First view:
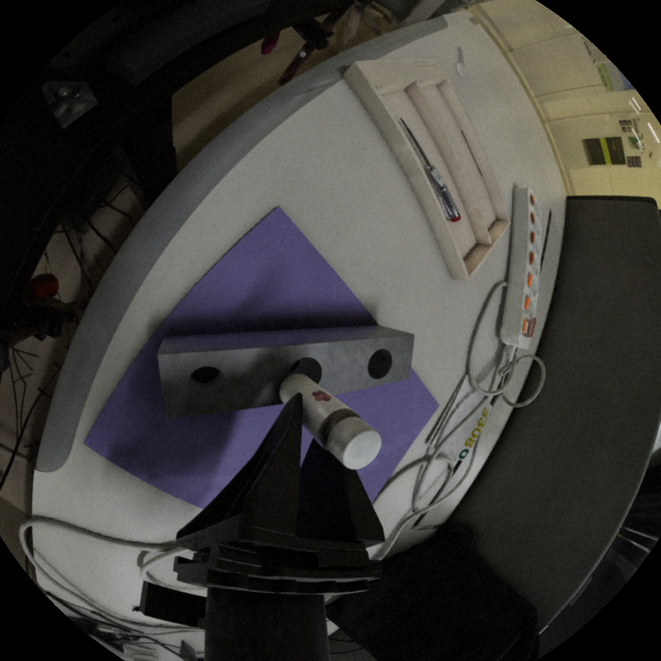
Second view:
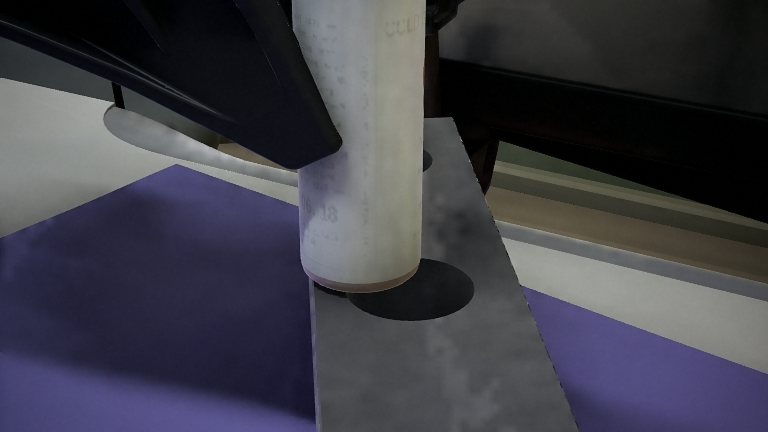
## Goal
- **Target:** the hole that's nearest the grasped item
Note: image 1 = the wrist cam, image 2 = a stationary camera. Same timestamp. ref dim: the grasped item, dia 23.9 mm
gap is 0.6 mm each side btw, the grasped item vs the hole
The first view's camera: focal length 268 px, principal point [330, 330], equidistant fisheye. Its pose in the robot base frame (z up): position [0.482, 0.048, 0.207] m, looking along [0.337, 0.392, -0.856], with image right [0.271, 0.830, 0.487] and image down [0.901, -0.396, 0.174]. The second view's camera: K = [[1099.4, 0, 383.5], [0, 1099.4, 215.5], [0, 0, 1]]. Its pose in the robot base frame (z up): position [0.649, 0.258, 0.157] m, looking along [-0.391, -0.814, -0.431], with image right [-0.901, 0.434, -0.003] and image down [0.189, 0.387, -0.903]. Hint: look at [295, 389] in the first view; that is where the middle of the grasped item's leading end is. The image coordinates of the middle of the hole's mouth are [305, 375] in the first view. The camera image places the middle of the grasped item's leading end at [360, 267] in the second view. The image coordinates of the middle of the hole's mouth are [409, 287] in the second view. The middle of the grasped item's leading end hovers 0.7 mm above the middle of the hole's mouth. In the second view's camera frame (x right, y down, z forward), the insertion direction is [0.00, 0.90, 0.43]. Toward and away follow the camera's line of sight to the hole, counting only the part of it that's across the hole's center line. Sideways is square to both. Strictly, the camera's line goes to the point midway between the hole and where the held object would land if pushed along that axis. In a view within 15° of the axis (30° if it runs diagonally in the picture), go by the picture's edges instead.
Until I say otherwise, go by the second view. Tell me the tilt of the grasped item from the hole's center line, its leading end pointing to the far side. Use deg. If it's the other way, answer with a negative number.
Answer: 0
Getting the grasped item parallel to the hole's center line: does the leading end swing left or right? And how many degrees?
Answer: 0°
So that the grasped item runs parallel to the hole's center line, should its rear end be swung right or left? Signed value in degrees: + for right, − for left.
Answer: 0
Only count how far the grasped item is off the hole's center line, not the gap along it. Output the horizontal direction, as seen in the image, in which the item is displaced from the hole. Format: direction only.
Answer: left
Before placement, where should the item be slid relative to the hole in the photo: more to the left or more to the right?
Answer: It should be slid more to the right.
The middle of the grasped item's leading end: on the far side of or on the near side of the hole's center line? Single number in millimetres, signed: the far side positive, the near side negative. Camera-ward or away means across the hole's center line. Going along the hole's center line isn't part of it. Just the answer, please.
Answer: +6.9
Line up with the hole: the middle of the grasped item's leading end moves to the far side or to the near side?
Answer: near side
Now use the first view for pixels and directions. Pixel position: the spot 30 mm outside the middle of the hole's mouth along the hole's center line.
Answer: [326, 391]
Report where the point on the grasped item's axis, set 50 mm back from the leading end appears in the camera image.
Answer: [332, 423]
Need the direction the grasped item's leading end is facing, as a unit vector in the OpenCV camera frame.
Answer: [-0.49, -0.17, 0.86]
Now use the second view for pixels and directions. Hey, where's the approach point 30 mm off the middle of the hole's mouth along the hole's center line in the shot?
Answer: [410, 143]
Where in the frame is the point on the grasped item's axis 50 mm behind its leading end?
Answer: [359, 22]
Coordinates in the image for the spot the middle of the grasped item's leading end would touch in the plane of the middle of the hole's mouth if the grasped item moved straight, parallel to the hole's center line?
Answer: [360, 270]
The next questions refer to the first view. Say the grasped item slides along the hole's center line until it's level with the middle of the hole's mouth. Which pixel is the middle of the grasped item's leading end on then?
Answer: [294, 389]
